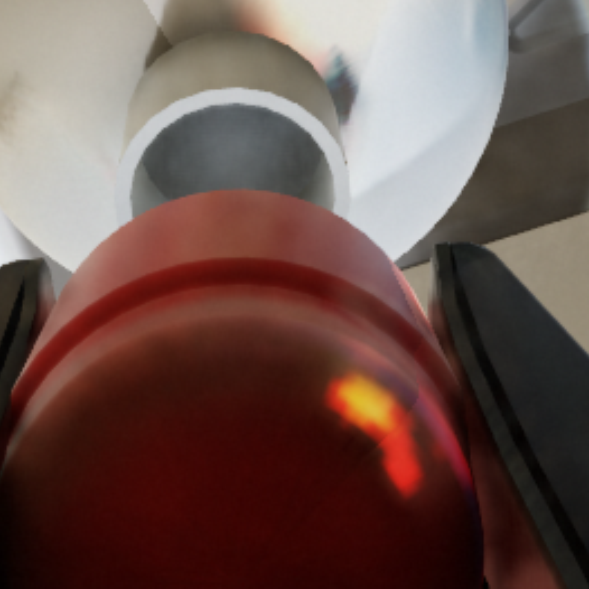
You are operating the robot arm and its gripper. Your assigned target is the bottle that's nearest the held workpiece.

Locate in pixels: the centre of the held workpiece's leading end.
(237, 380)
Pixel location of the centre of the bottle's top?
(233, 198)
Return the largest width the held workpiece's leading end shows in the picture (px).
394 px
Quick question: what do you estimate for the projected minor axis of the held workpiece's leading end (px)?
386 px
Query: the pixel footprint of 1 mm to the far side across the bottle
9.6
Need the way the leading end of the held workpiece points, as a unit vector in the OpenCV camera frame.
[-0.04, -0.01, 1.00]
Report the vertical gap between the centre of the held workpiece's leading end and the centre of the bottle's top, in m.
0.0327 m
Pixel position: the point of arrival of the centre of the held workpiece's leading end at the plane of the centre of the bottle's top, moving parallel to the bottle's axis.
(232, 181)
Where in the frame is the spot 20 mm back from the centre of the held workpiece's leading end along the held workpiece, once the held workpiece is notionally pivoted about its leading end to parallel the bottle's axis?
(242, 582)
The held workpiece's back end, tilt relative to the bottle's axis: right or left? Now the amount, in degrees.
Left, 0.5 deg
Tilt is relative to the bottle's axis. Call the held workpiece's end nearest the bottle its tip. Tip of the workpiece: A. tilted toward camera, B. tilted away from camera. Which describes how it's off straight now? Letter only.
B
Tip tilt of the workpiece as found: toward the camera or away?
As found, the tip is tilted 15.0° away from the camera.
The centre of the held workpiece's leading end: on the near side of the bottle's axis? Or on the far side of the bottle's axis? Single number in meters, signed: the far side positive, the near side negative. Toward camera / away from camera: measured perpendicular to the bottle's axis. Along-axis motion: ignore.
-0.0018
